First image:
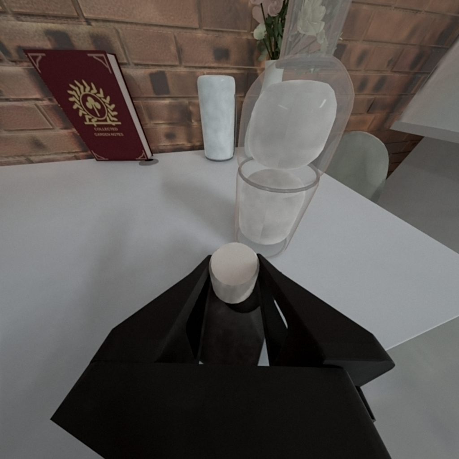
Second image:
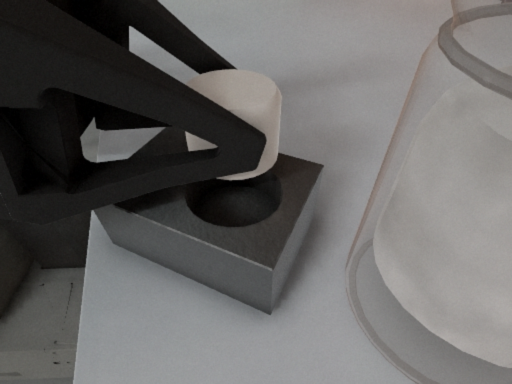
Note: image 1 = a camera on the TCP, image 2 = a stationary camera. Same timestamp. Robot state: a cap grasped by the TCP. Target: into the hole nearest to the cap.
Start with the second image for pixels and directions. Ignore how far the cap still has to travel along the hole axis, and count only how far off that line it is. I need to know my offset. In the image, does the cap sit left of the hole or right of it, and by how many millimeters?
Right of it, 1 mm
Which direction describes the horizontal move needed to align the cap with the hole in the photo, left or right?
Left
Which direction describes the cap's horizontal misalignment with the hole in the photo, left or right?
Right
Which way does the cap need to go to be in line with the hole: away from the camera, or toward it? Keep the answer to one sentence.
It needs to go toward the camera.
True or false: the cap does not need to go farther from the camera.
True
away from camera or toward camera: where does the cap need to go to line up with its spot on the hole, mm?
toward camera, 9 mm
